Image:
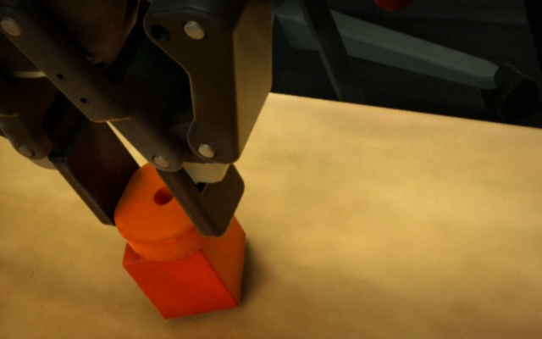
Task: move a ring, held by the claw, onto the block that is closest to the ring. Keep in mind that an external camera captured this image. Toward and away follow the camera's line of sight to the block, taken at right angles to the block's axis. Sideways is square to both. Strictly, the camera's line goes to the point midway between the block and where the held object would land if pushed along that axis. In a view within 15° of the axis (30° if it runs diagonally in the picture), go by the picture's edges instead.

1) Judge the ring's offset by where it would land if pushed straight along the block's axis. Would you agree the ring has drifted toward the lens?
Yes
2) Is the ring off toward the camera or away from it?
toward
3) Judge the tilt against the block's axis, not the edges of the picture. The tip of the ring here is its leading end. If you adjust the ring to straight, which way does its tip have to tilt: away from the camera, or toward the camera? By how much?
Toward the camera, 4 degrees
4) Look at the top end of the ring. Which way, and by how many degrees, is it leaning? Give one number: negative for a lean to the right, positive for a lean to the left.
+3°
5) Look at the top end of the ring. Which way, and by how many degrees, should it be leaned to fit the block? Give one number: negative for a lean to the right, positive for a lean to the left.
-3°
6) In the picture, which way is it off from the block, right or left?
right
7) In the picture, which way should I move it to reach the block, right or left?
left
